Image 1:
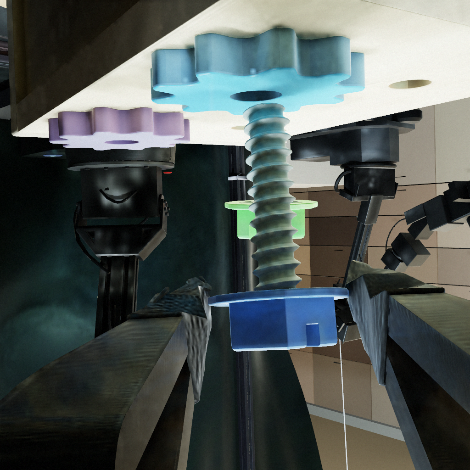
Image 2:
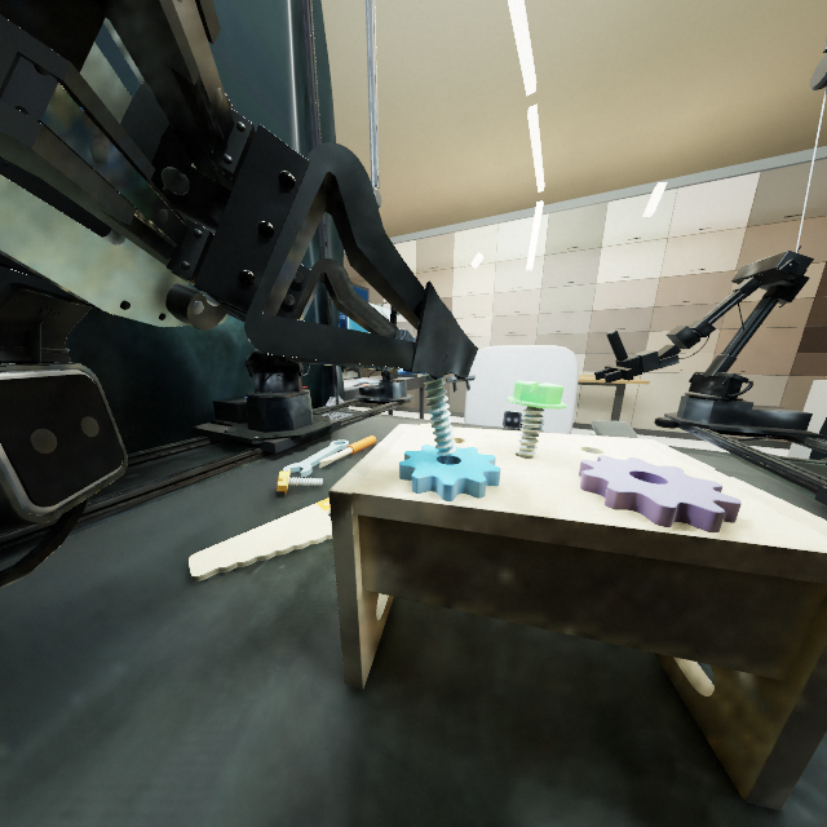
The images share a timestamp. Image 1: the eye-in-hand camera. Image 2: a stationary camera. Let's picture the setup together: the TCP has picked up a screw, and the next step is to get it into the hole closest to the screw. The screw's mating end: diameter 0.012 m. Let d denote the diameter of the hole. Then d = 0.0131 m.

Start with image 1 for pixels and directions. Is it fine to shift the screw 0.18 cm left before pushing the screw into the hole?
Not yet. Swing the screw's tail end 11 degrees away from the camera, pivoting on its leading end. Then make that move, and push it straight in.

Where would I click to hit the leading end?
x=263, y=108

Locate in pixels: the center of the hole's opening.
x=255, y=96

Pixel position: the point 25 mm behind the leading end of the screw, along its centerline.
x=270, y=205

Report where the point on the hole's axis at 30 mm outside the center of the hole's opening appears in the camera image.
x=259, y=214

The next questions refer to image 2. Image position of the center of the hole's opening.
x=448, y=459

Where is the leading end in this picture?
x=446, y=452

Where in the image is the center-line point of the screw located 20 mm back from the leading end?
x=440, y=418

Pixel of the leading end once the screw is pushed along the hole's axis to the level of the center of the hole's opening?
x=446, y=458

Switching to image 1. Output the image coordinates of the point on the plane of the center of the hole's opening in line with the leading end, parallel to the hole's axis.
x=263, y=95

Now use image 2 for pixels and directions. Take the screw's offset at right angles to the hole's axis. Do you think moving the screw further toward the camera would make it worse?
No

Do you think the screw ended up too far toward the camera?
No
